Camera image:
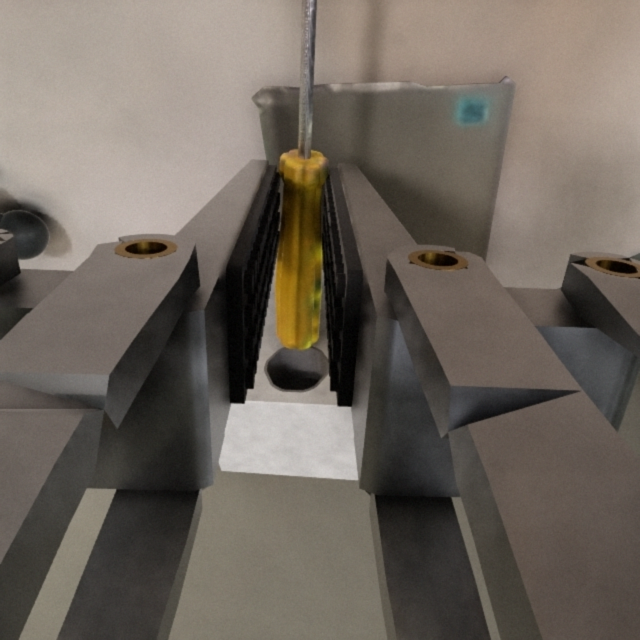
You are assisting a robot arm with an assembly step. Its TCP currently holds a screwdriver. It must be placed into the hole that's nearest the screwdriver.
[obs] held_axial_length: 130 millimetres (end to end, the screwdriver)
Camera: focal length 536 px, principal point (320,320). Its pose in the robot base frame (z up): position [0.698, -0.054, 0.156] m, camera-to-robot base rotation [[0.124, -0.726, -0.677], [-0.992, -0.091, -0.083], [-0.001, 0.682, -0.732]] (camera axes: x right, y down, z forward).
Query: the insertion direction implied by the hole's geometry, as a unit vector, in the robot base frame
[-0.98, -0.19, 0.00]

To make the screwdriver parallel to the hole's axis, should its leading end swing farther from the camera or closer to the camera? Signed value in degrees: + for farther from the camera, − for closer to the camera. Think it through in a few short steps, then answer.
If it were straight, the screwdriver would be seen about 45° from end-on
It's seen about 48° from end-on
Its tail end leans 48 - 45 = 3° farther from the camera, so its leading end points closer to the camera
Final answer: 3

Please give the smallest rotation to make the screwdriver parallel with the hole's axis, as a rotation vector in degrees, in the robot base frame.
[1, -3, 7]

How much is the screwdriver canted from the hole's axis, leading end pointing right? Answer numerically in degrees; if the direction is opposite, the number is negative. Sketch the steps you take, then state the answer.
Leading end at (297,339)
50 mm back along its center line: (302,186)
If it were straight, that would be at (277,192)
The difference has a component of 26.0 px right
At about 4.14 px/mm, that's 26.0 / 4.14 = 6.3 mm
Its tail end leans asin(6.3 / 50) = 7° that way, so its leading end points left
Final answer: -7

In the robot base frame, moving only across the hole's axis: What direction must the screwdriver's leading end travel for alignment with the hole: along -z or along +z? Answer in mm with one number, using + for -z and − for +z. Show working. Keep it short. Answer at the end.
Move right ≈ -1.2 mm, along [0.19, -0.97, -0.13]
Move farther from the camera ≈ -8.6 mm, along [-0.03, 0.13, -0.99]
z: -1.2 × -0.13 + -8.6 × -0.99 = 8.7 mm
Final answer: -8.7

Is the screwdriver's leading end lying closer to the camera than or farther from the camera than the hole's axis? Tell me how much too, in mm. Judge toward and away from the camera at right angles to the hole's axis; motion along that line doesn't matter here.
8.6 mm farther

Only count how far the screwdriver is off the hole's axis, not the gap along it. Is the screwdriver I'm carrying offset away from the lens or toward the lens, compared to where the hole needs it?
It's offset away from the lens.

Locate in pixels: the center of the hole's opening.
(297,366)

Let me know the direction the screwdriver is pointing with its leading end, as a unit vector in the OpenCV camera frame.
[-0.05, 0.77, 0.64]

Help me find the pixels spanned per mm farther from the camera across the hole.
2.5

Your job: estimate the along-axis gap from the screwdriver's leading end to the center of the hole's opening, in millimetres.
2.5

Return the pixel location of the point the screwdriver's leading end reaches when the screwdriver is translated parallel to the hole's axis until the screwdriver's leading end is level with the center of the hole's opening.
(298,345)
